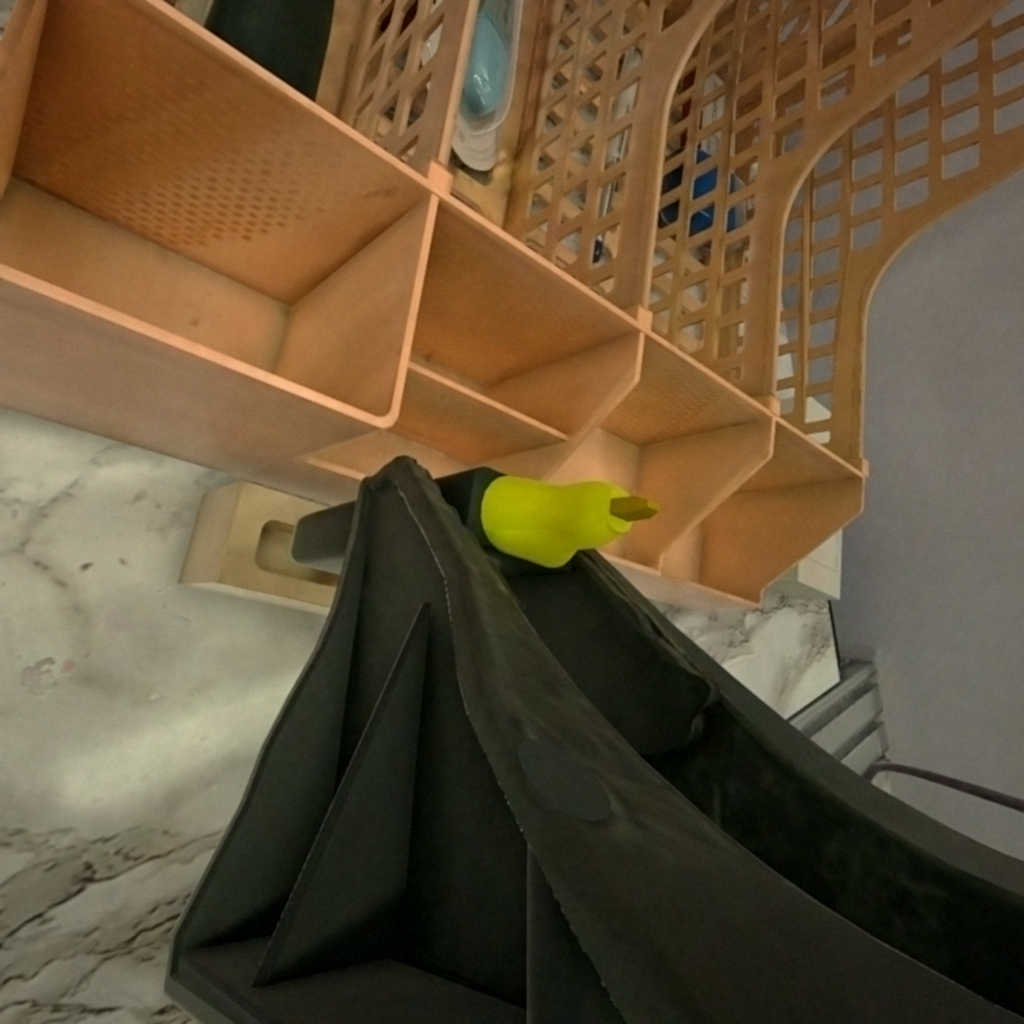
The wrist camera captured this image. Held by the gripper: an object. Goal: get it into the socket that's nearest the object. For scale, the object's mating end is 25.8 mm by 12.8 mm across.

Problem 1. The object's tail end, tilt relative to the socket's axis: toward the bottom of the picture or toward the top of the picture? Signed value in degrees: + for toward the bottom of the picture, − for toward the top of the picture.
-1

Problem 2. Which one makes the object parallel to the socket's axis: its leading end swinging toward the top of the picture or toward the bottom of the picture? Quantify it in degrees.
Up, 1 deg

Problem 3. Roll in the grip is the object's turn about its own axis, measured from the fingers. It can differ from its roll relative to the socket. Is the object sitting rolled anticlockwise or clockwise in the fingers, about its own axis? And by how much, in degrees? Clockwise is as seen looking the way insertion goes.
Clockwise, 1 deg

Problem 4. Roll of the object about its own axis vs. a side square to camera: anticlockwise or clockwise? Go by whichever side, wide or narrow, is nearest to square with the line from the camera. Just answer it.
Clockwise

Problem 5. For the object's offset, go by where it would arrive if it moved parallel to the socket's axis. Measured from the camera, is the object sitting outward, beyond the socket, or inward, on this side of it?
Inward

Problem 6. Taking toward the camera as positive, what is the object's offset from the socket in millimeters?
2.8 mm
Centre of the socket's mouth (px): [305, 554]
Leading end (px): [335, 549]
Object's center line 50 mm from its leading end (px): [450, 533]
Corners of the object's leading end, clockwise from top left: [295, 513], [381, 539], [372, 583], [284, 561]
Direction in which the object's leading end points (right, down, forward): [-0.65, 0.11, 0.75]
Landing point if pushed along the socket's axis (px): [295, 554]
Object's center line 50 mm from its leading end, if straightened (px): [450, 537]
